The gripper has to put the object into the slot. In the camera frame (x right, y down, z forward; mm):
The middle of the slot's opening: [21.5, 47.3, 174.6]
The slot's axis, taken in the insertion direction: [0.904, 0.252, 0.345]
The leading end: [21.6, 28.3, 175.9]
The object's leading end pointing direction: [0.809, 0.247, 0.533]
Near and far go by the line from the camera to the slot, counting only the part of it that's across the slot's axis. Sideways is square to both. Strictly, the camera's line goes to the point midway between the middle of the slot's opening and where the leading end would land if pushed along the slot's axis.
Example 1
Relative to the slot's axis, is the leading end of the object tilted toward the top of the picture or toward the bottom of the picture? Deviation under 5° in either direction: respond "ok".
ok
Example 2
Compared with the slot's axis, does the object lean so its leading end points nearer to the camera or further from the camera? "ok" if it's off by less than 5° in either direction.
Further
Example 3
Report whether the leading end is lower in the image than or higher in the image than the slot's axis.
Higher
